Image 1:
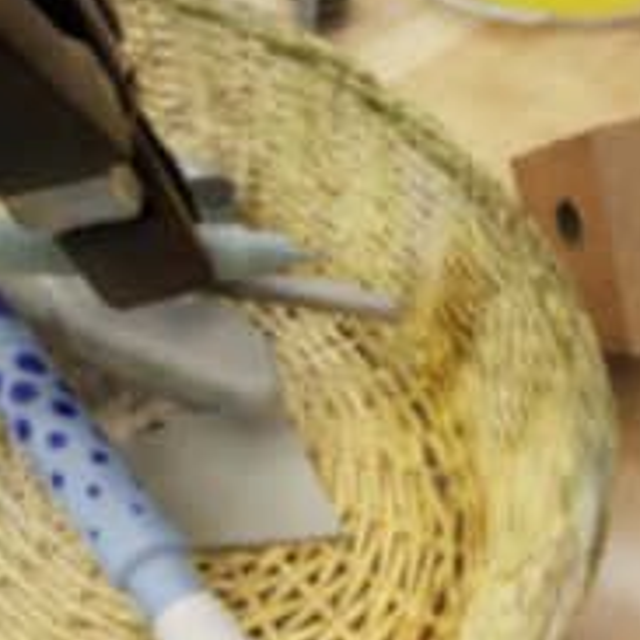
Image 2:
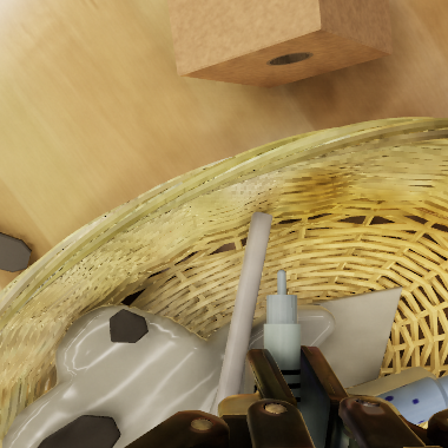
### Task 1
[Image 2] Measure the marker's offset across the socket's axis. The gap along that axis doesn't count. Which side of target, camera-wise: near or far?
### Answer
Near.
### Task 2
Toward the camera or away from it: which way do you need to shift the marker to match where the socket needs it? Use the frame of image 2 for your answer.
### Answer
Away
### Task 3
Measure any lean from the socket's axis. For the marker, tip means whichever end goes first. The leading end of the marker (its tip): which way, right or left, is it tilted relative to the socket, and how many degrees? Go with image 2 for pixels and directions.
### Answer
Right, 6°
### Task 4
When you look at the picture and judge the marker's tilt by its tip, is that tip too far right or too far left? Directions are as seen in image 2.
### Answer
The tip is too far right.
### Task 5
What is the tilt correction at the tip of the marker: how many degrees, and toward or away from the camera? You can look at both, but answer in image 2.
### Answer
15° toward the camera
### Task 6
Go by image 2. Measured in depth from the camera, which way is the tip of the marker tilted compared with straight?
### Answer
Away from the camera
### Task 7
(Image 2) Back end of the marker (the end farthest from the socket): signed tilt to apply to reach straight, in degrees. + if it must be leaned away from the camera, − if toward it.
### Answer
15°
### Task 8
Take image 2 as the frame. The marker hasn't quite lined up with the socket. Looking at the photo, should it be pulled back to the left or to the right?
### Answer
It should be pulled back to the right.
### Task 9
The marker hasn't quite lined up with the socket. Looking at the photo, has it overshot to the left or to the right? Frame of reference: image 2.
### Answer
It has overshot to the left.
